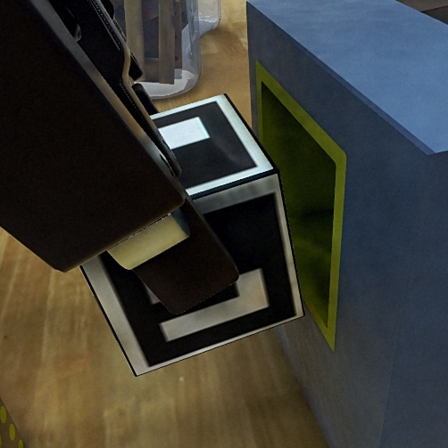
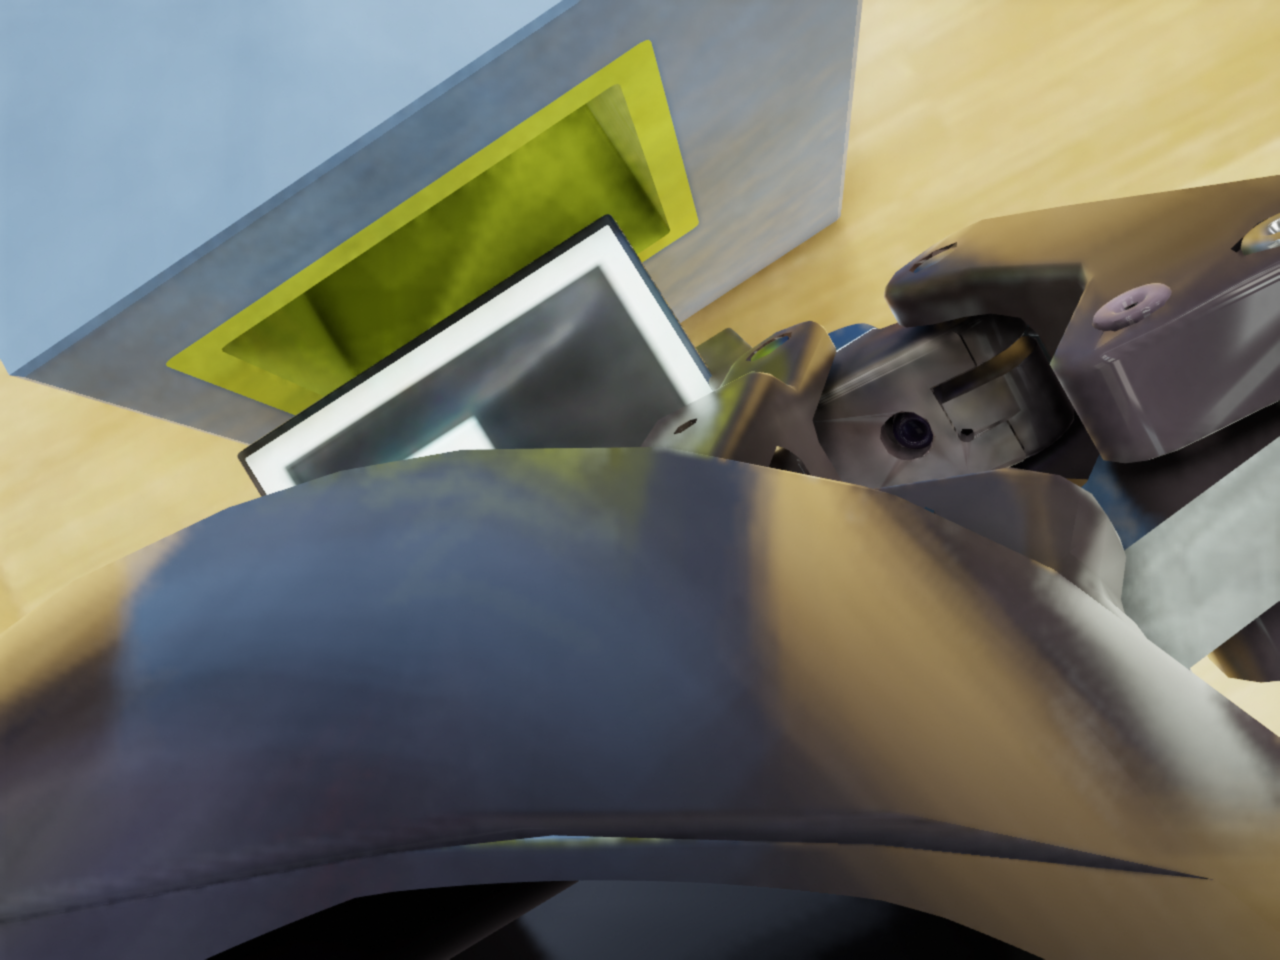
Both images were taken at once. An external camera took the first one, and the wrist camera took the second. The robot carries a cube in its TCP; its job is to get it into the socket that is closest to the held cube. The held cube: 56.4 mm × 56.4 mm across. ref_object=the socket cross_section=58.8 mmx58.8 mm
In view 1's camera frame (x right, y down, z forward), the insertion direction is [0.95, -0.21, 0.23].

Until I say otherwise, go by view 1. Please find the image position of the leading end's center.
(265, 200)
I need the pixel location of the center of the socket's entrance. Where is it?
(293, 200)
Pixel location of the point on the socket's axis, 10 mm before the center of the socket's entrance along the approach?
(263, 207)
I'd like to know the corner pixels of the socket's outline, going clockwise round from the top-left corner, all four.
(260, 79), (336, 163), (327, 329), (266, 223)
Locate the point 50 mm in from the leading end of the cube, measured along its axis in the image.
(117, 249)
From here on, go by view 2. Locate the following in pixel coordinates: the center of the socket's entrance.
(480, 281)
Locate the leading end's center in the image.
(467, 352)
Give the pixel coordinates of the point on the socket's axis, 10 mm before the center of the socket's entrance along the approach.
(515, 337)
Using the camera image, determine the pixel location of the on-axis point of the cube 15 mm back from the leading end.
(521, 438)
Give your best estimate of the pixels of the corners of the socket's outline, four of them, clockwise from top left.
(218, 349), (618, 81), (671, 232), (382, 422)
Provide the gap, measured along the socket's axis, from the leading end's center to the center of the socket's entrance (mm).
6.9 mm
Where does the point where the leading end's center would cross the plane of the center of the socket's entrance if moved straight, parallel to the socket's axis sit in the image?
(444, 315)
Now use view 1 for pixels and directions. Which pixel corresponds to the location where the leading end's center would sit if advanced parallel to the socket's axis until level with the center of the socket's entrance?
(285, 196)
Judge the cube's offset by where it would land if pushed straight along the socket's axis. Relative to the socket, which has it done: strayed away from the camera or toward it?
away
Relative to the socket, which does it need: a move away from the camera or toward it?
toward
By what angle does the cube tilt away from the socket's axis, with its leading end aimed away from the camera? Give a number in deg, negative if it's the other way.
-5
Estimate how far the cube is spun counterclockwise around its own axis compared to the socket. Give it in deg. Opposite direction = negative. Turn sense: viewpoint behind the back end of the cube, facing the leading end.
1
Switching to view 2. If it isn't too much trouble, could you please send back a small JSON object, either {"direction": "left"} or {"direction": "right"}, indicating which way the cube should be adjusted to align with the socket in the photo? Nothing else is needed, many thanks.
{"direction": "right"}
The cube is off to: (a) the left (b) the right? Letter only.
a
